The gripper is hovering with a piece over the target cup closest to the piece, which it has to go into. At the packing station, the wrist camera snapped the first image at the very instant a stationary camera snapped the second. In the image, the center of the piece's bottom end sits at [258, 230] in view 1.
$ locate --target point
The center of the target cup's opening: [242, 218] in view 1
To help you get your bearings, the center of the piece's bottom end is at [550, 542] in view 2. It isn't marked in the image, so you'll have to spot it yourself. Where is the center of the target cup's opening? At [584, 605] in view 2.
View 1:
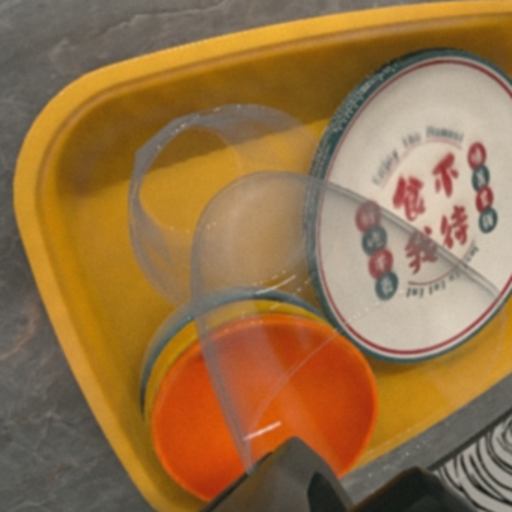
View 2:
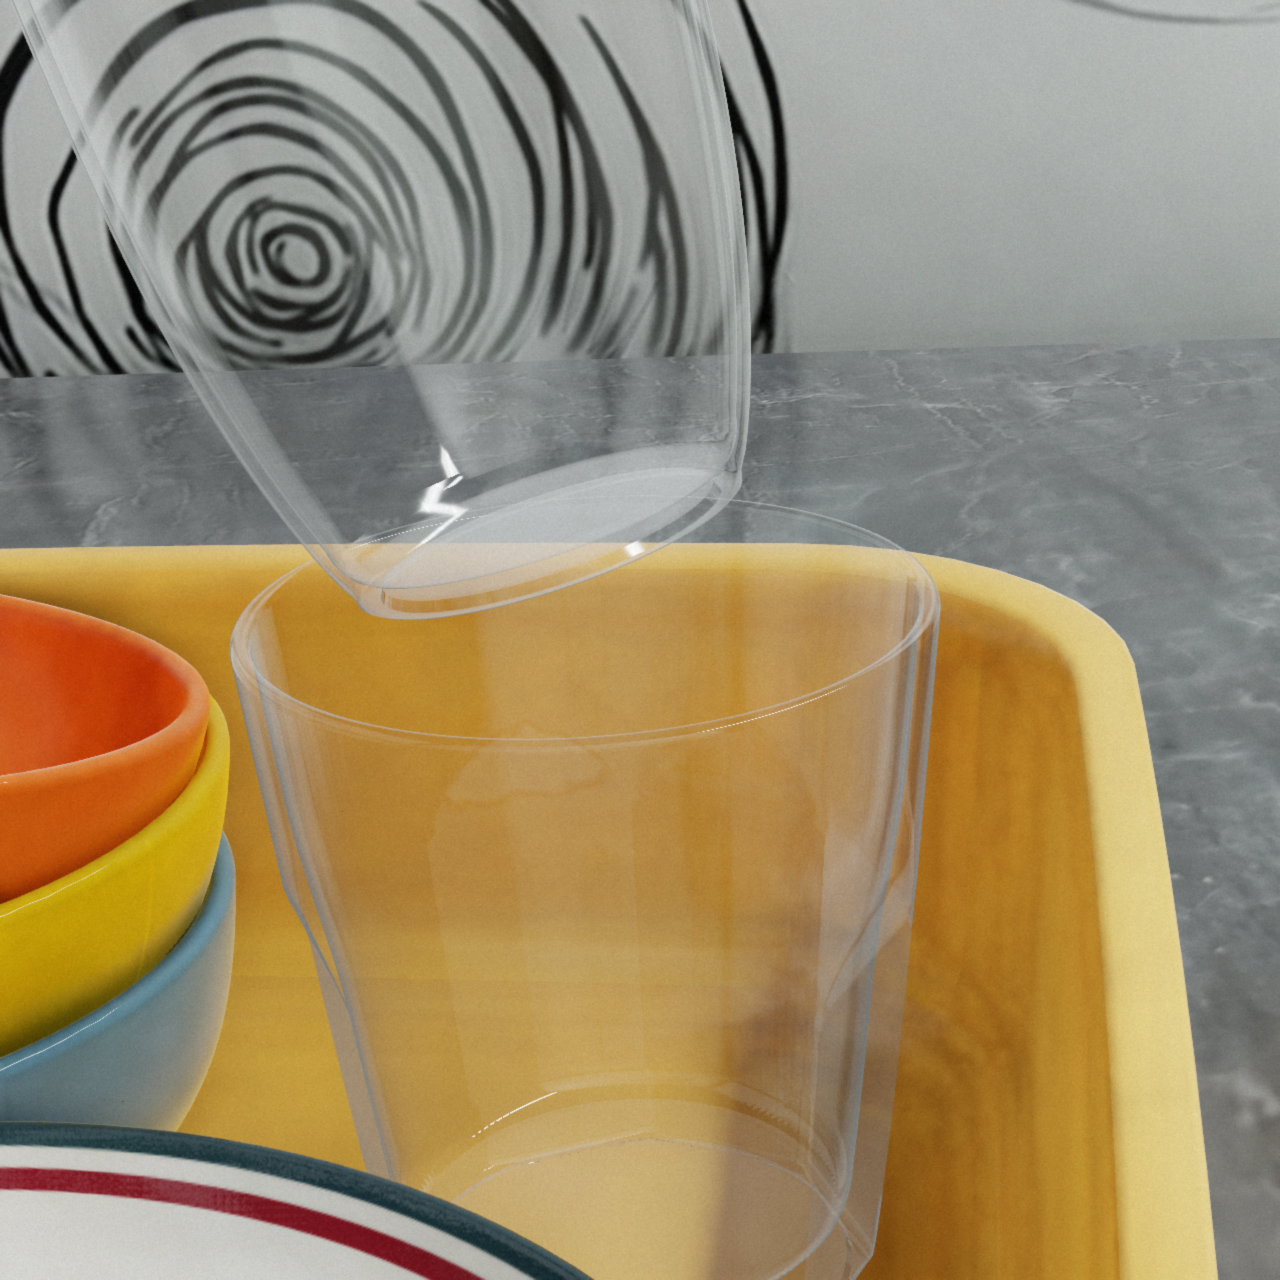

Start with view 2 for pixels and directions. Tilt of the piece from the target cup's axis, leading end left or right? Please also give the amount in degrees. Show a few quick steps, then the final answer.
Leading end at [550, 542]
50 mm back along its center line: [411, 126]
If it were straight, that would be at [518, 111]
The difference has a component of 109.4 px left
At about 9.07 px/mm, that's 109.4 / 9.07 = 12.1 mm
Its tail end leans asin(12.1 / 50) = 14° that way, so its leading end points right
=> 14° right
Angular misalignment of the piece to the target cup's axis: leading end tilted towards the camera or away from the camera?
Towards
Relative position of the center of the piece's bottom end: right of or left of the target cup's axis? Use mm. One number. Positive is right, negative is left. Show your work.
Leading end at [550, 542], target cup at [584, 605]
Gap along the axis ≈ 8.6 mm
Pushed straight in, it lands at [555, 611]
Its miss has a component of 28.6 px left
Scale that way ≈ 8.51 px/mm
Offset = 28.6 / 8.51 = 3.4 mm
=> -3.4
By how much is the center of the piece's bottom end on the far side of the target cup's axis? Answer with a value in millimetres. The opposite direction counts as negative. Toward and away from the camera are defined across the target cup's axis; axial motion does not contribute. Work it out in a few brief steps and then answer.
View 2: leading end at [550, 542], target cup at [584, 605]
View 1: leading end at [258, 230], target cup at [242, 218]
Let g be the gap along the axis, d the offset away from view 2's camera, and s the offset to the right in view 2
s ≈ -3.4 mm
In view 2 it looks 7.6 mm out along the axis: 0.94 g + 0.35 d = 7.6
In view 1 it looks 0.4 mm across the axis (down is positive): 0.88 d - 0.47 s = 0.4
Solving: g = 8.6 mm, d = -1.4 mm
=> -1.4
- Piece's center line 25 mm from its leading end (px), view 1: [287, 270]
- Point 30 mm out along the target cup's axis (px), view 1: [275, 241]
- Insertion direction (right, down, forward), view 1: [-0.43, -0.19, 0.88]
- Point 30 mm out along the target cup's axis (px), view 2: [566, 358]
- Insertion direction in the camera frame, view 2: [0.06, 0.93, 0.36]
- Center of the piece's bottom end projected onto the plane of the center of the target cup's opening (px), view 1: [249, 224]
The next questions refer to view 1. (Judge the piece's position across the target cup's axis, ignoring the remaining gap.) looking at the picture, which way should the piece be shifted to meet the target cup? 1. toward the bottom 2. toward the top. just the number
2
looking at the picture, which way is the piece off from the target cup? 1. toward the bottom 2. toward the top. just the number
1
